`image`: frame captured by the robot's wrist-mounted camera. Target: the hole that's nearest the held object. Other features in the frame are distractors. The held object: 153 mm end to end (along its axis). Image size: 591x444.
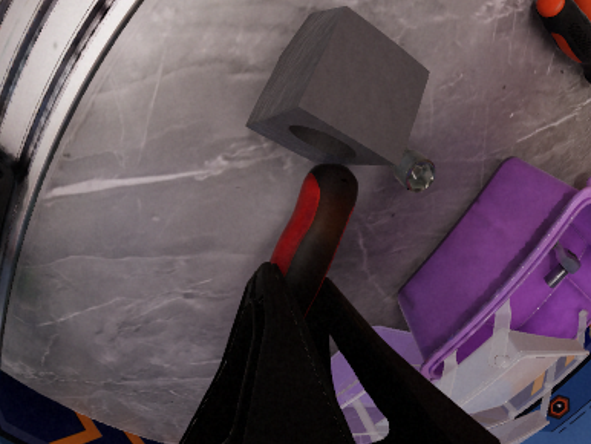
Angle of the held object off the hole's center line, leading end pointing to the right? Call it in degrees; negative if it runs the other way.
0
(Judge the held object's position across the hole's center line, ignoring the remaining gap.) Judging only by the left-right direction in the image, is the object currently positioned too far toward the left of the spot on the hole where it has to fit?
No
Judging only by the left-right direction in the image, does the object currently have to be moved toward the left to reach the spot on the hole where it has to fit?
Yes
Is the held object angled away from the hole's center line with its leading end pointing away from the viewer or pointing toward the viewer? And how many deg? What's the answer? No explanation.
Away, 3°
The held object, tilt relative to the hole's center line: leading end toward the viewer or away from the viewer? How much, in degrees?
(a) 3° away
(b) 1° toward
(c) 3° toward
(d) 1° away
a
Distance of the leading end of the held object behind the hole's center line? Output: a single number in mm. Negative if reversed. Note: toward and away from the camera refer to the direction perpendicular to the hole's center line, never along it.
7.2
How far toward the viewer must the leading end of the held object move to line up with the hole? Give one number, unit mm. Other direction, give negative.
7.2
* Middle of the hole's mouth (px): (322, 142)
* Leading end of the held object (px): (339, 166)
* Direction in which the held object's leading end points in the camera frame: [0.38, -0.89, 0.25]
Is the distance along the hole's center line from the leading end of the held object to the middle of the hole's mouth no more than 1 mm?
No
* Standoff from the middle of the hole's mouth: 4.0 mm
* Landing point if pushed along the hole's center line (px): (343, 156)
